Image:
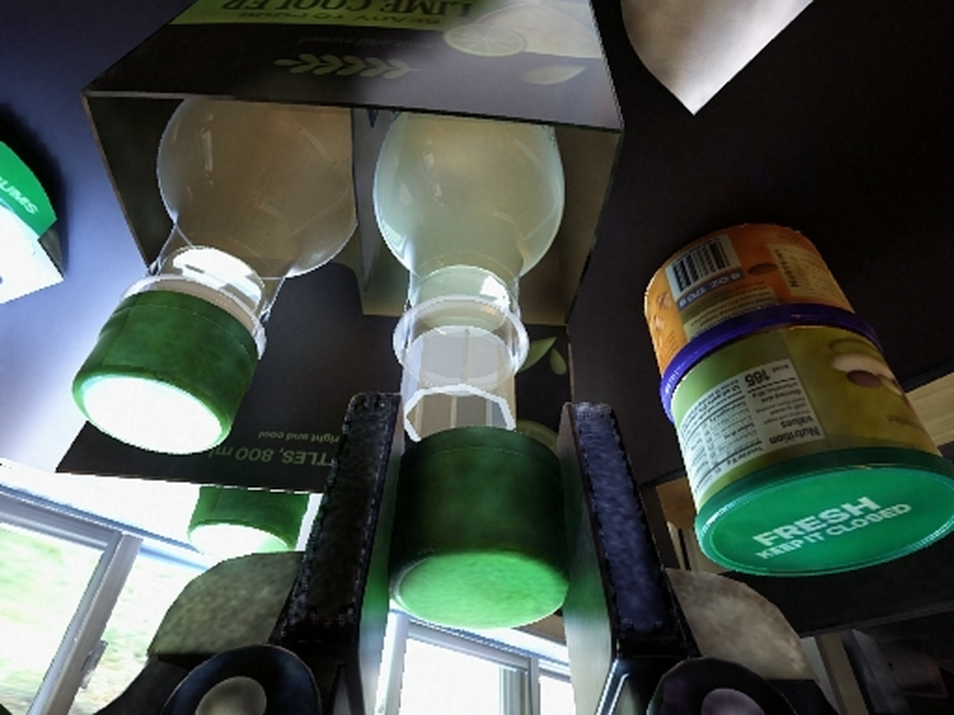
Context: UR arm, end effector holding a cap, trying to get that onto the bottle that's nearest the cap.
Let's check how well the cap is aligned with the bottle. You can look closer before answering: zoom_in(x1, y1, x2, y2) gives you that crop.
zoom_in(310, 240, 730, 660)
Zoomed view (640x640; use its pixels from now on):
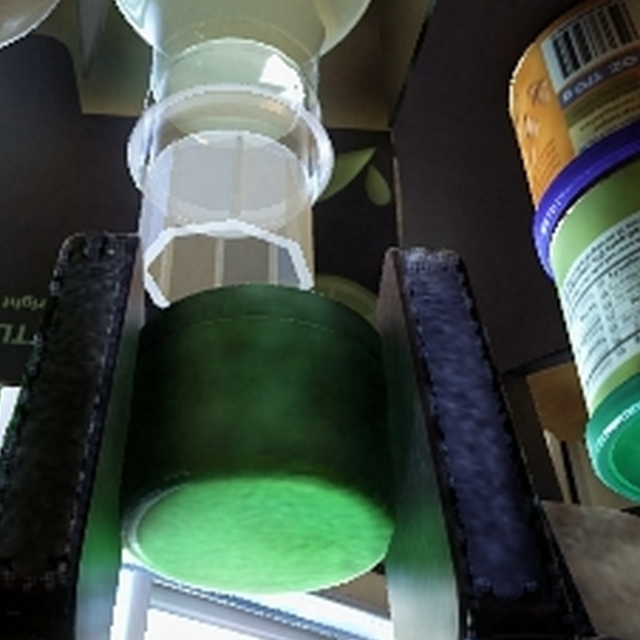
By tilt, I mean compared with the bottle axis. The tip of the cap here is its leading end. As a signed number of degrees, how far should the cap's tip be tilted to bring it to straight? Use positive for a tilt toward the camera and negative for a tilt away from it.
+6°
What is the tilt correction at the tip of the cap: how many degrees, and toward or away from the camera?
6° toward the camera
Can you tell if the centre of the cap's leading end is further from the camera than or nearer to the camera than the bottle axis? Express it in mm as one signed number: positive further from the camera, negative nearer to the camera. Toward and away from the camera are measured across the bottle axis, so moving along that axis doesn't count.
-4.9
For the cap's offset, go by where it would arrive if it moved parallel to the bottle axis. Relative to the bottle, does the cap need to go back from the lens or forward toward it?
Back from the lens, 4.9 mm.
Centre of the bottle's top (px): (224, 275)
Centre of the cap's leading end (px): (258, 367)
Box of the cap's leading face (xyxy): [129, 282, 387, 437]
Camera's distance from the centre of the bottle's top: 10.1 cm
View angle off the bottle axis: 55 degrees
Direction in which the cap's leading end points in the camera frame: [0.02, -0.67, 0.74]
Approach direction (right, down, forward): [0.02, -0.75, 0.67]
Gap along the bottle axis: 14.4 mm
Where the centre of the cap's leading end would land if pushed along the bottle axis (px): (261, 251)
